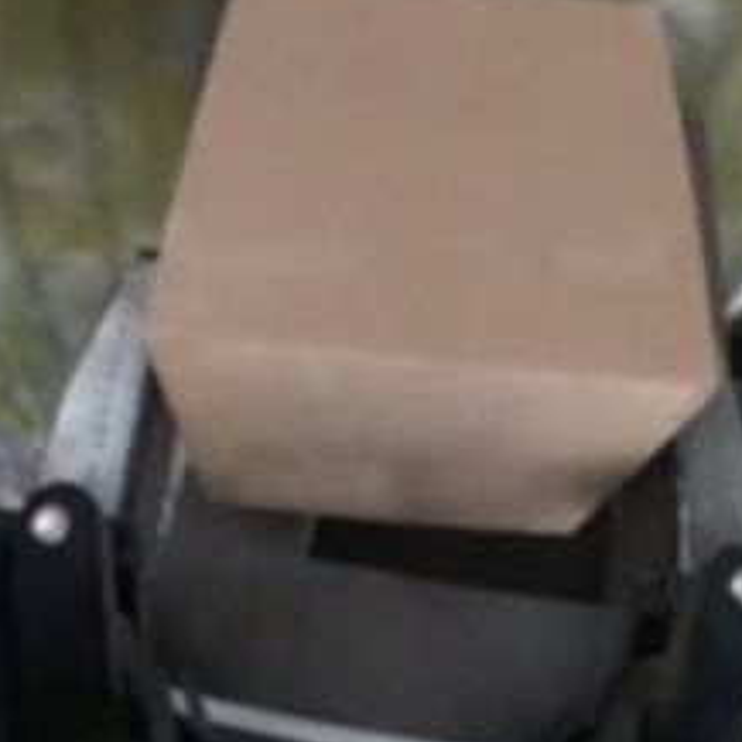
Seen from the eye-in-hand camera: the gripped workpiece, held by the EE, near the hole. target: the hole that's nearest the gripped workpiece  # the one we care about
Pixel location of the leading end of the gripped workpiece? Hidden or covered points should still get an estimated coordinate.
(402, 359)

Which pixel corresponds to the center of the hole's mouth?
(506, 424)

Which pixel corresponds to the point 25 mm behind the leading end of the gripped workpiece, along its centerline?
(417, 288)

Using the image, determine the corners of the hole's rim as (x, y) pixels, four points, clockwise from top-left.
(365, 257), (669, 313), (666, 613), (295, 553)

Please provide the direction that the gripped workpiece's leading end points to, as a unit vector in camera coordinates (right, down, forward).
[-0.04, 0.56, 0.83]

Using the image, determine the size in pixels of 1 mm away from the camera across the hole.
4.9

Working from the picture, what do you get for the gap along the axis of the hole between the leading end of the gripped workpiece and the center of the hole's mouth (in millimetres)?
4.4

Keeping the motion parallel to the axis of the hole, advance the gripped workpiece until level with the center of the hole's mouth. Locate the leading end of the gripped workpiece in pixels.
(400, 371)

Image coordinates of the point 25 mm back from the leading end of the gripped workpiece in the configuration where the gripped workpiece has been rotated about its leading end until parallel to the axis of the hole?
(419, 277)

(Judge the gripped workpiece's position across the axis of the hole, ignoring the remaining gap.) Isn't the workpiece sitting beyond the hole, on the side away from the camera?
Yes

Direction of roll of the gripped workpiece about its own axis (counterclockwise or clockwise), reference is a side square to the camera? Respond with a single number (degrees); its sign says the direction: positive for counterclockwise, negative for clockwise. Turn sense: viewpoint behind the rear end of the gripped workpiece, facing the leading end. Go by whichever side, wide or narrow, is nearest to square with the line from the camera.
+7

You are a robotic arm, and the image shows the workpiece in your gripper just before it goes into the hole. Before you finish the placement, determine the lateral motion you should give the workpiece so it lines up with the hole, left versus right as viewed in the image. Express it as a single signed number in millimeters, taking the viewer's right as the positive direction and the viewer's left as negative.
+21.3 mm

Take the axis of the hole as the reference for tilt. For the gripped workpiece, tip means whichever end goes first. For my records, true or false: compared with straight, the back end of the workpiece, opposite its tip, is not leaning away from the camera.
True

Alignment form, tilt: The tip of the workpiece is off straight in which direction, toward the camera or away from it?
The tip is off straight by 5° away from the camera.

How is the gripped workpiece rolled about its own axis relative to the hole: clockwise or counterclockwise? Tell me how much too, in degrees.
6° counterclockwise

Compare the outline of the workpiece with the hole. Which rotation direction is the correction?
Clockwise

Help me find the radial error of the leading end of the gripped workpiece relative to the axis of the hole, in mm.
21.6
